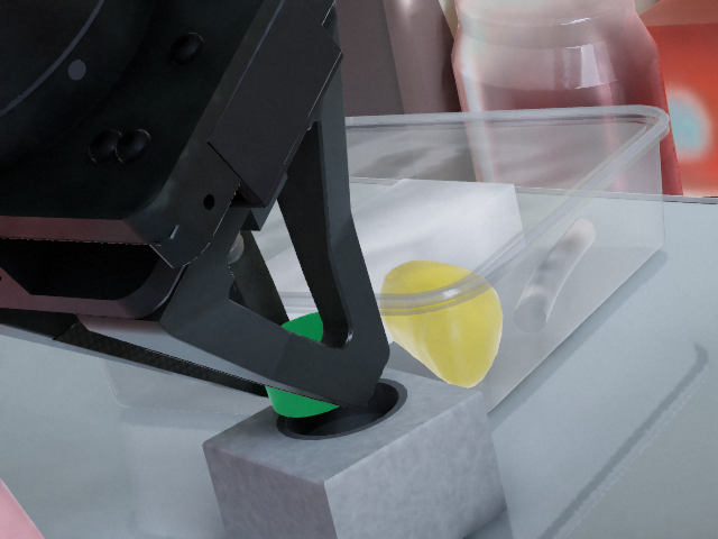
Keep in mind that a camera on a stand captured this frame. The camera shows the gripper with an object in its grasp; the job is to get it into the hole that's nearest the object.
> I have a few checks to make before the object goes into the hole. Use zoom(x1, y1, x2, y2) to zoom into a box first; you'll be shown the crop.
zoom(190, 280, 420, 510)
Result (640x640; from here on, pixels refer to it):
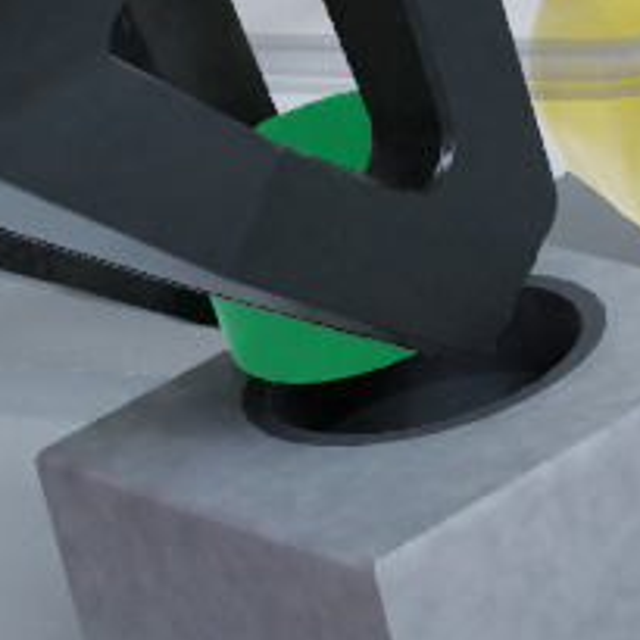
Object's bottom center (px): (370, 302)
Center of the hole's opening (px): (424, 357)
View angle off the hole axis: 67°
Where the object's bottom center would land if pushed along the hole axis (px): (381, 347)

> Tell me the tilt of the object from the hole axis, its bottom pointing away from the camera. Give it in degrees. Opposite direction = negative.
4

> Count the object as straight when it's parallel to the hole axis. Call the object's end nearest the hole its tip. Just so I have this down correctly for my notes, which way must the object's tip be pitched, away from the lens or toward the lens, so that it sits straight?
Toward

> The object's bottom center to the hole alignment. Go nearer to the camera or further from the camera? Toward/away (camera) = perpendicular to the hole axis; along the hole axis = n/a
Nearer

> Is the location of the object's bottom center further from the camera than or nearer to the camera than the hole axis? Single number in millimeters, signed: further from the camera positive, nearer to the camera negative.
3.6

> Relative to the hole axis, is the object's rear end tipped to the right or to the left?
Left

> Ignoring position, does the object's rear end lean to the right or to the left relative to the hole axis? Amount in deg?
Left, 5°
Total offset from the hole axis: 4.5 mm
